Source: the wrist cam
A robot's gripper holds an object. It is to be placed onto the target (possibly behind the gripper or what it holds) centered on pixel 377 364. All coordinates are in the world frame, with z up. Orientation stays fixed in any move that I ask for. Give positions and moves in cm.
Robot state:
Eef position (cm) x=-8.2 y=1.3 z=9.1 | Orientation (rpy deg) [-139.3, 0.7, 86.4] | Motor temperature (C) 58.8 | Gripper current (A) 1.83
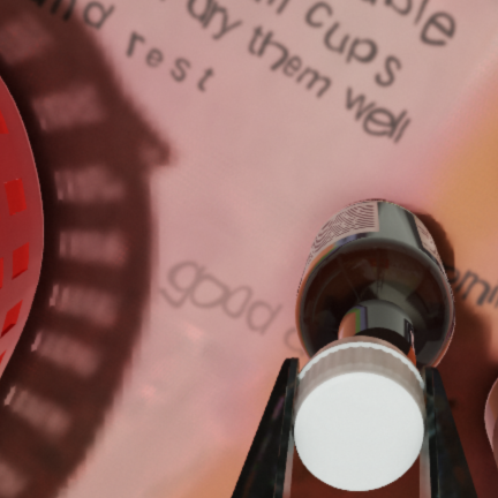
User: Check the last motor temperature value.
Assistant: 58.8 C

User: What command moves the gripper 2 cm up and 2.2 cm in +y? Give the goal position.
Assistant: x=-8.2 y=3.5 z=11.1
